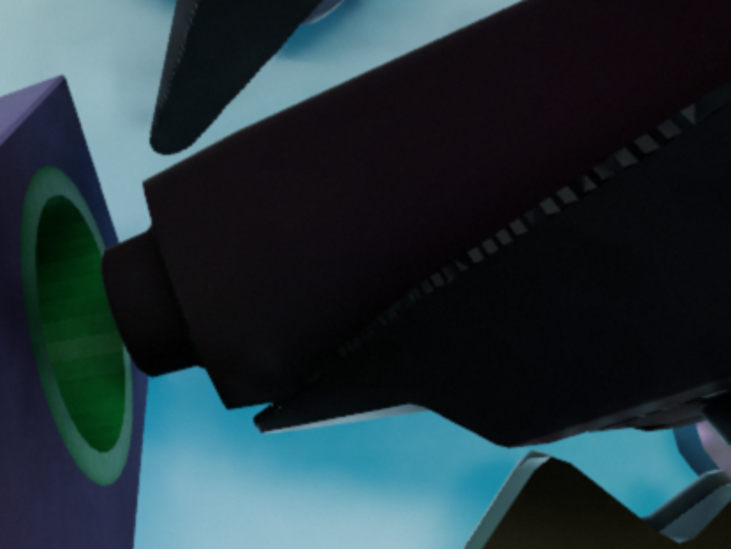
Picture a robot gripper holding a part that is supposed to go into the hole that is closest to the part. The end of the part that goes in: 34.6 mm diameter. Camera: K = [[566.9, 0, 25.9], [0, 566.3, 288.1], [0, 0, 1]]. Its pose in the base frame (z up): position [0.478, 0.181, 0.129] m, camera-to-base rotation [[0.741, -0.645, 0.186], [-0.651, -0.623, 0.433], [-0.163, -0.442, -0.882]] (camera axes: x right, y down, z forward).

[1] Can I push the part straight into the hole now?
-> Not yet. Swing the part's tail end 9 degrees toward the bottom of the picture and 3 degrees toward the viewer, pivoting on its leading end. Then guide it straight in.
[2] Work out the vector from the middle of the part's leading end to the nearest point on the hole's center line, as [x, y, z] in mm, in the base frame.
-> [0.0, 0.1, 0.1]
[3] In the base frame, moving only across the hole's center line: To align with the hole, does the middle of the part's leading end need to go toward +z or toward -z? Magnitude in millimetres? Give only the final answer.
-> 0 mm
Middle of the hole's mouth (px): (87, 319)
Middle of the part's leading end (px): (123, 314)
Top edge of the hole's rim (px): (63, 195)
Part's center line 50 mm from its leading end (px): (541, 169)
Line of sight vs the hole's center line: 74 degrees
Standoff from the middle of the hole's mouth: 5 mm
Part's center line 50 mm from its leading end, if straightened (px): (580, 229)
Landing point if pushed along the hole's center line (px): (88, 320)
